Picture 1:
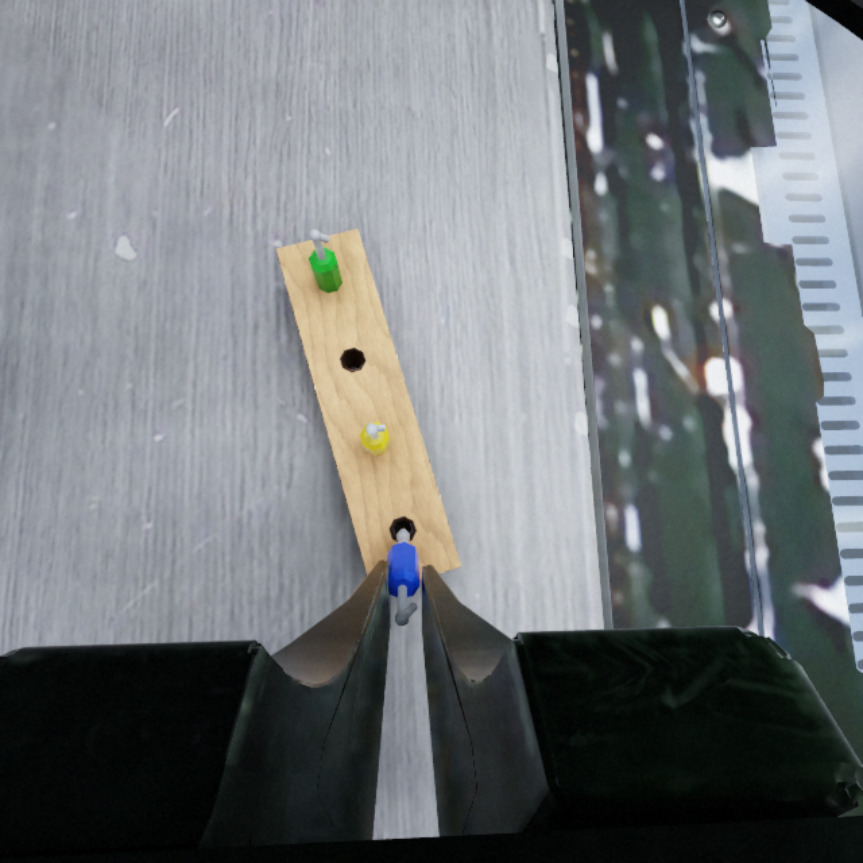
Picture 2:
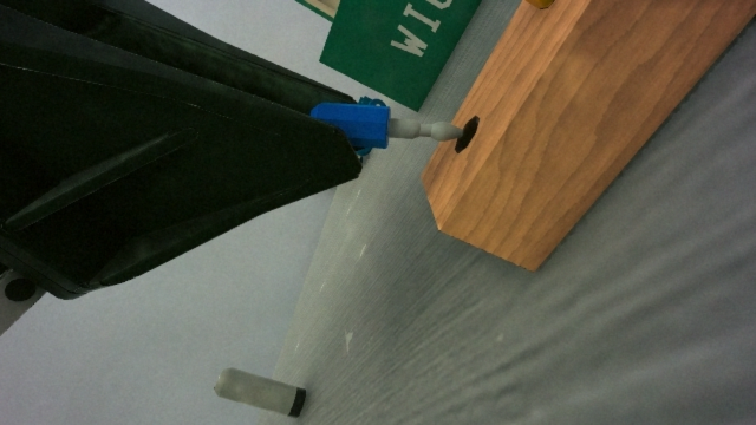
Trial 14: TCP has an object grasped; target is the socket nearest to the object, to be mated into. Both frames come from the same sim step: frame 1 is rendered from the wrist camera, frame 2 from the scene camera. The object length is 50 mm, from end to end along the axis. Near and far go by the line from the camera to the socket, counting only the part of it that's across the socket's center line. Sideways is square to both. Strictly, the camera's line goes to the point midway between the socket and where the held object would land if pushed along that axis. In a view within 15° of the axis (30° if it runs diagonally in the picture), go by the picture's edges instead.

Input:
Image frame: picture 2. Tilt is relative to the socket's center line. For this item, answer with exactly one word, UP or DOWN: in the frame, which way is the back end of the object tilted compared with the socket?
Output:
DOWN

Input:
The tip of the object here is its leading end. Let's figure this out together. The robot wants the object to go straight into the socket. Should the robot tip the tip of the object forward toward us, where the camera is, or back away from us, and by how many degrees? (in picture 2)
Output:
Back away from us, 10 degrees.
